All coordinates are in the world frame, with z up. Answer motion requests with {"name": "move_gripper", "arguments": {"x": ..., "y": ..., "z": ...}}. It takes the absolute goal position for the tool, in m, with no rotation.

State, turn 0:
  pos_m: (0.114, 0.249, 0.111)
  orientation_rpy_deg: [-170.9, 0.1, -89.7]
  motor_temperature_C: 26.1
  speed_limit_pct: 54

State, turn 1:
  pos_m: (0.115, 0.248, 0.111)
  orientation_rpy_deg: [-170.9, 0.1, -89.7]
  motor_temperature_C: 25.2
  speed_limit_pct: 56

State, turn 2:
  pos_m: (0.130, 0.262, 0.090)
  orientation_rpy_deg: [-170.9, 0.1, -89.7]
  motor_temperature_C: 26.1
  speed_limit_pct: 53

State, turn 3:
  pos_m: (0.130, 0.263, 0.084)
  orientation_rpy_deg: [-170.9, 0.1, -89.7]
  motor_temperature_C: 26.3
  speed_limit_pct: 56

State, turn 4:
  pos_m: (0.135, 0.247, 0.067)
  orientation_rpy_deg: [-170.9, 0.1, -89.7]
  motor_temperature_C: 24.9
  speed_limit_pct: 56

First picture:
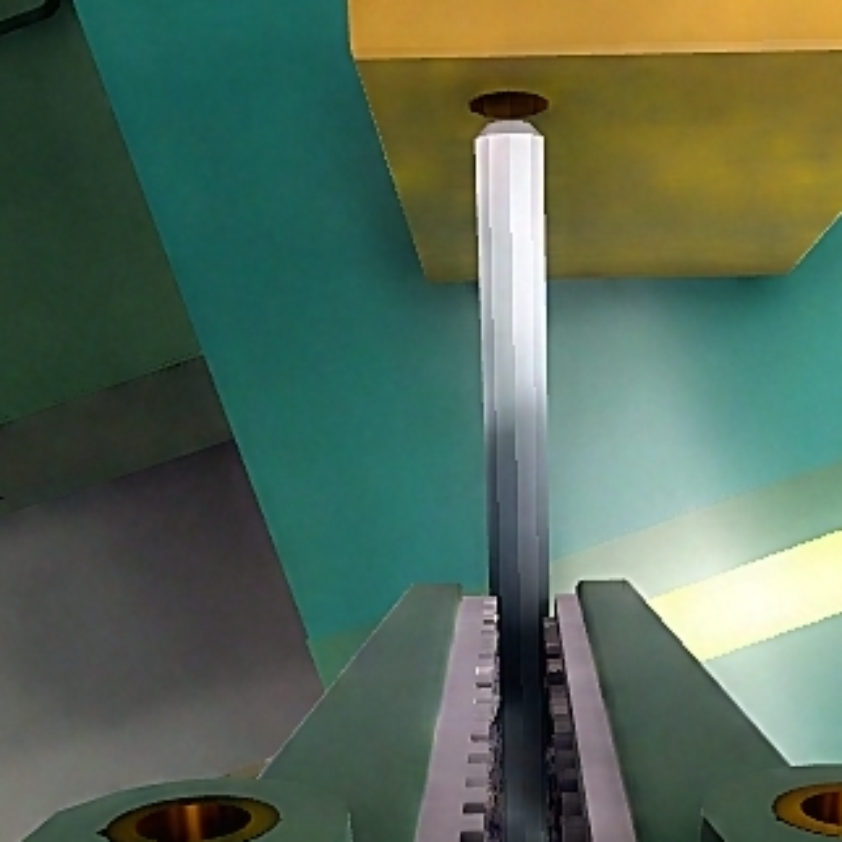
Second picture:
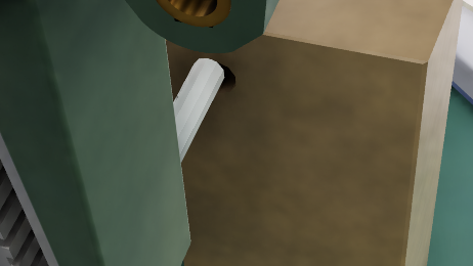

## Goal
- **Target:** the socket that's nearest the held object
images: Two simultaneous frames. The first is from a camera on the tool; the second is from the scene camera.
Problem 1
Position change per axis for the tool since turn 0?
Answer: (0.021, -0.002, -0.044)
